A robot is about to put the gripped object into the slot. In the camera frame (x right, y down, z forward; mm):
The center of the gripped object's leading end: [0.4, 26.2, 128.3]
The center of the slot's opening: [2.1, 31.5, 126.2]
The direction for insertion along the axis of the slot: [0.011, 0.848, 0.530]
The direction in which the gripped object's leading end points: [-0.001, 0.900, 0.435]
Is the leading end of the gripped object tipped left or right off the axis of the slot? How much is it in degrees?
left, 1°

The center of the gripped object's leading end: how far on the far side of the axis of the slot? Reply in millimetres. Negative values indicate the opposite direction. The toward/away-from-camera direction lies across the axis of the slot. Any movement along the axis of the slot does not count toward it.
4.6

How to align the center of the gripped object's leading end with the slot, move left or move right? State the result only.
right

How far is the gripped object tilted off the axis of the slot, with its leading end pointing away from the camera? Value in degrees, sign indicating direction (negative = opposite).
-6
